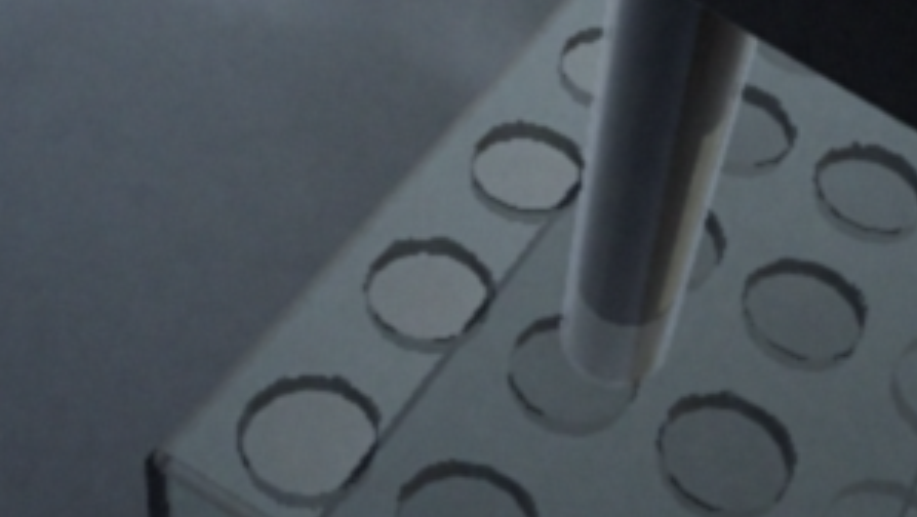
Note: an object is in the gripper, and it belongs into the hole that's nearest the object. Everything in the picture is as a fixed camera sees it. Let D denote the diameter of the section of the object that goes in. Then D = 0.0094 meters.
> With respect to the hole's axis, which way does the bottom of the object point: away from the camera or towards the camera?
Away

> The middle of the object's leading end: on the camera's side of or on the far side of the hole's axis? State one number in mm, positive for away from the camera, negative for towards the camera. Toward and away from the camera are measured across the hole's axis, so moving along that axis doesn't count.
-1.3

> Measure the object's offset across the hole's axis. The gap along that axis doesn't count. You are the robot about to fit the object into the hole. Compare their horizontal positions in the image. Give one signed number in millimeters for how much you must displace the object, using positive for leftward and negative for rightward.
+3.0 mm

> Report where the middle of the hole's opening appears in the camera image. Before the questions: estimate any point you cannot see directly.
(573, 367)

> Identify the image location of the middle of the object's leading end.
(615, 335)

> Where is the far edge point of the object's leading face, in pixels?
(626, 286)

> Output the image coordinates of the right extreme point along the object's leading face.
(669, 349)

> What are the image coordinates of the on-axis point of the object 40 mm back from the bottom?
(666, 96)

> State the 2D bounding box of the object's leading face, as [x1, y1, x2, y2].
[560, 285, 669, 388]

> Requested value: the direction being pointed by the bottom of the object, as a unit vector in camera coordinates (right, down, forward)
[-0.05, 0.58, 0.81]

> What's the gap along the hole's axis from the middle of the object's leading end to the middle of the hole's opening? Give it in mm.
7.8 mm

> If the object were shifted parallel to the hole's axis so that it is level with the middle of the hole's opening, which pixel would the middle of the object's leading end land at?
(602, 387)
